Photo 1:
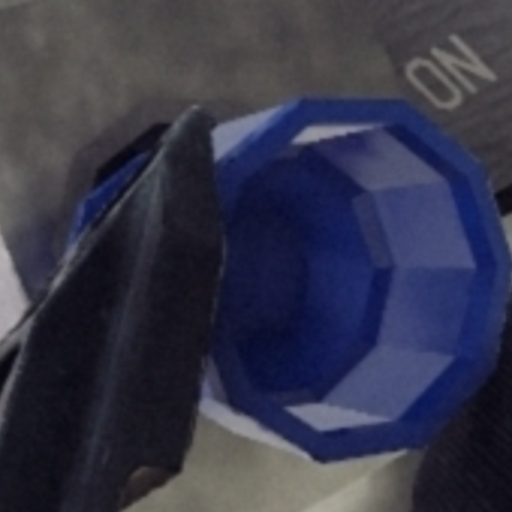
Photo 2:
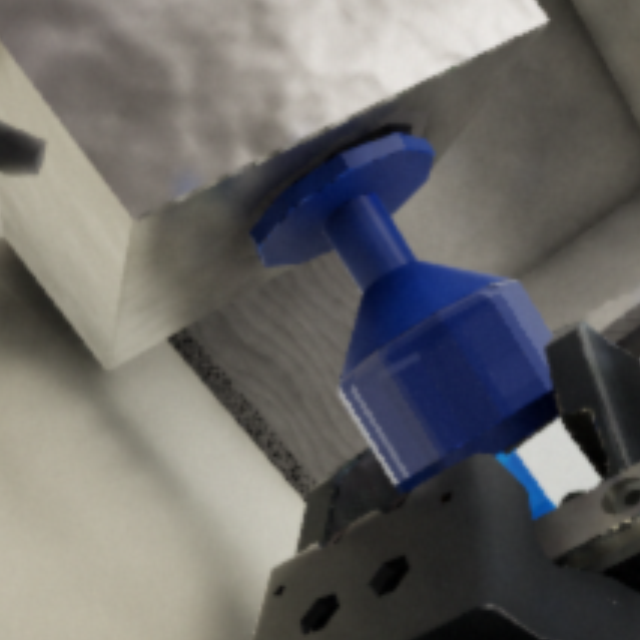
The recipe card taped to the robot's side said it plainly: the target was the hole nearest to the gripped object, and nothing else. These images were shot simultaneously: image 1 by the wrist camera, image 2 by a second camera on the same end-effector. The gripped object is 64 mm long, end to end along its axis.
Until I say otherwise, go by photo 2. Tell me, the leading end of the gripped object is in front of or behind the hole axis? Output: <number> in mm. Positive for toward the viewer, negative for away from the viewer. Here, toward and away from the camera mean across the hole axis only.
9
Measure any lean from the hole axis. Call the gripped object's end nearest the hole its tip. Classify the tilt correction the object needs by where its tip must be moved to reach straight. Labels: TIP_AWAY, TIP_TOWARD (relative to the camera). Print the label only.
TIP_TOWARD
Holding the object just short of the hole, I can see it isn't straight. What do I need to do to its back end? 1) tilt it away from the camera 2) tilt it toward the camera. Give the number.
1
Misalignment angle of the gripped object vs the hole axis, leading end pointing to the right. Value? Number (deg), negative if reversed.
4
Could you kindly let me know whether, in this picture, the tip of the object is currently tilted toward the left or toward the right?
The tip is tilted toward the right.
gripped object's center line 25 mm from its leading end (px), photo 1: x=241, y=274
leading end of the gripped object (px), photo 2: x=339, y=195
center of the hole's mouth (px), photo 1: x=203, y=239
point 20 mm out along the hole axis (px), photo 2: x=385, y=260
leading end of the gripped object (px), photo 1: x=184, y=274
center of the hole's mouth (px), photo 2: x=332, y=186
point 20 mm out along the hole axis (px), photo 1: x=247, y=223
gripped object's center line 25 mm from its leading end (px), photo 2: x=400, y=295
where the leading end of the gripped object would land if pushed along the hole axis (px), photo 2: x=326, y=178
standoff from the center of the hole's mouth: 5 mm
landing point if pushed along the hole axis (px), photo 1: x=175, y=277
